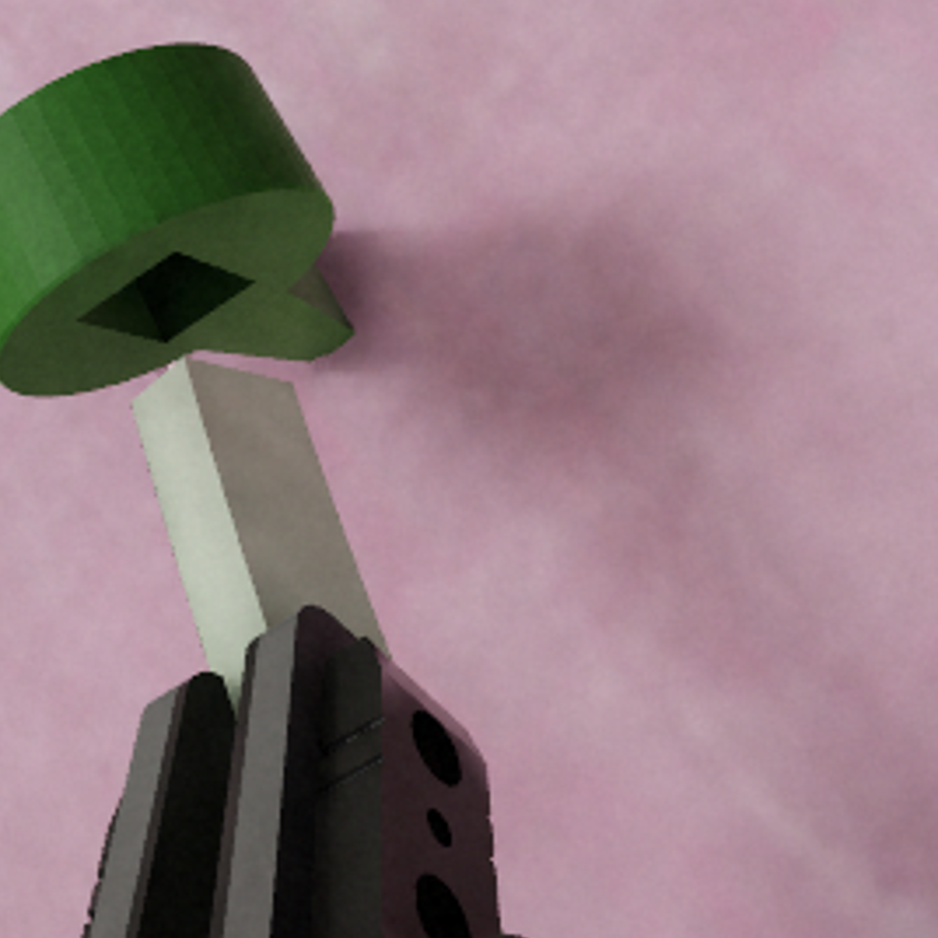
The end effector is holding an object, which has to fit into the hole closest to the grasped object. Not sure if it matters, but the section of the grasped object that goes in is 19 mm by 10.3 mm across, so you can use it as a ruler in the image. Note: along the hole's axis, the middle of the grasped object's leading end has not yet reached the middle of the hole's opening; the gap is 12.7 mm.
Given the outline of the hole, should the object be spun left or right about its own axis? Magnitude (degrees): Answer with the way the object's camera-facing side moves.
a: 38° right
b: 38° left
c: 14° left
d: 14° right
d
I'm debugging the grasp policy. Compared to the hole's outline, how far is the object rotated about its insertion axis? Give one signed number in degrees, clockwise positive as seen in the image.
-14°
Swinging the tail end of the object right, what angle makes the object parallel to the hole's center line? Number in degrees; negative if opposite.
6
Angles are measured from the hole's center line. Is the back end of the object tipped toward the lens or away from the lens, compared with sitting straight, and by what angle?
Toward the lens, 12°
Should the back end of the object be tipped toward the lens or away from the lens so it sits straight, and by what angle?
Away from the lens, 12°
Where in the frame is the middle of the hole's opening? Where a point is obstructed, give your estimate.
(169, 300)
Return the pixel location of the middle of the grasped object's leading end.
(213, 392)
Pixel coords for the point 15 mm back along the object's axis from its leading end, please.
(253, 504)
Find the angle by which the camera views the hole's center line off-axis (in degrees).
70°
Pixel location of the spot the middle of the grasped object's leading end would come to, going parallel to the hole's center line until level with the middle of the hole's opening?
(167, 303)
